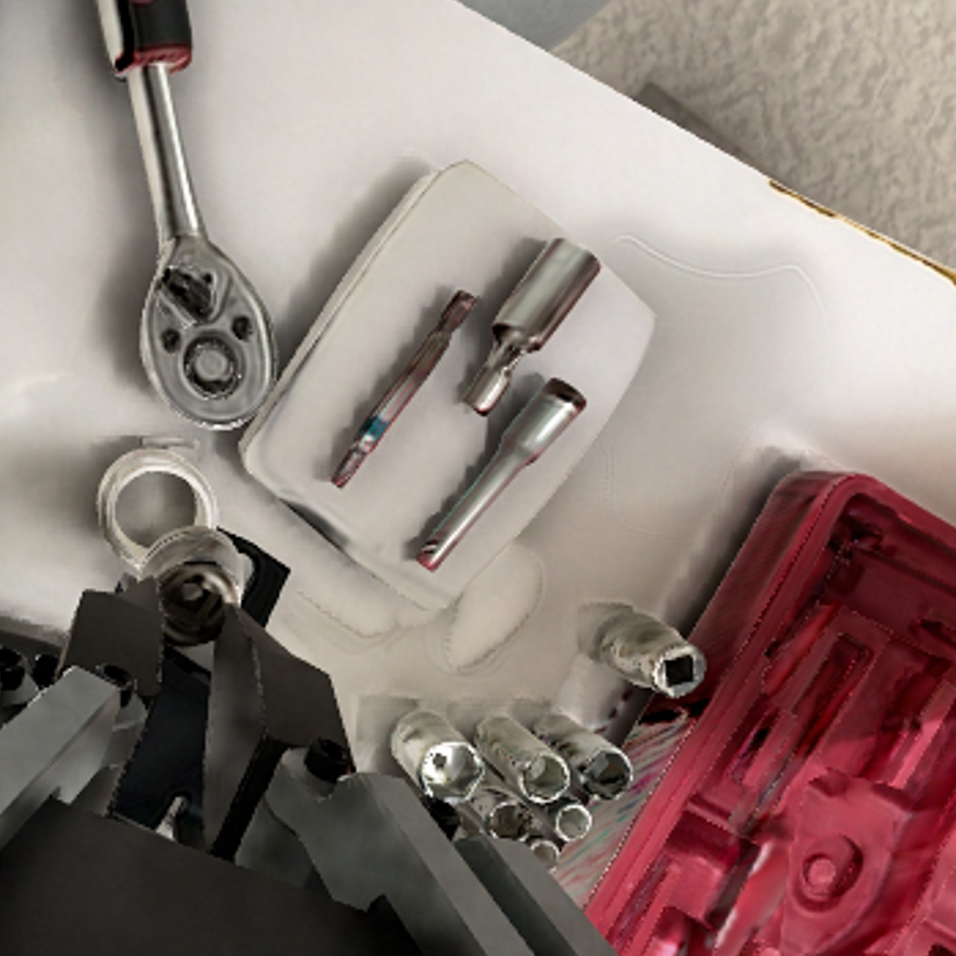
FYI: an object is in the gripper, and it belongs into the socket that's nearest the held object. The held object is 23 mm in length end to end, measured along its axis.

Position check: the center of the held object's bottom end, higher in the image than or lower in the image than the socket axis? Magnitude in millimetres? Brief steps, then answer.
Leading end at [188, 570], socket at [159, 517]
Gap along the axis ≈ 24.6 mm
Pushed straight in, it lands at [174, 550]
Its miss has a component of 32.5 px toward the bottom of the picture
Scale that way ≈ 4.42 px/mm
Offset = 32.5 / 4.42 = 7.4 mm
So: 7.4 mm lower

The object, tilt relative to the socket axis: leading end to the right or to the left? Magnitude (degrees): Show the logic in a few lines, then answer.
Leading end at [188, 570]
20 mm back along its center line: [193, 594]
If it were straight, that would be at [202, 591]
The difference has a component of 9.3 px to the left
At about 5.49 px/mm, that's 9.3 / 5.49 = 1.7 mm
Its tail end leans asin(1.7 / 20) = 5° that way, so its leading end points to the right
So: 5° right
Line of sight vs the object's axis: 13°
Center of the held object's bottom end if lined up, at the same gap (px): [171, 534]
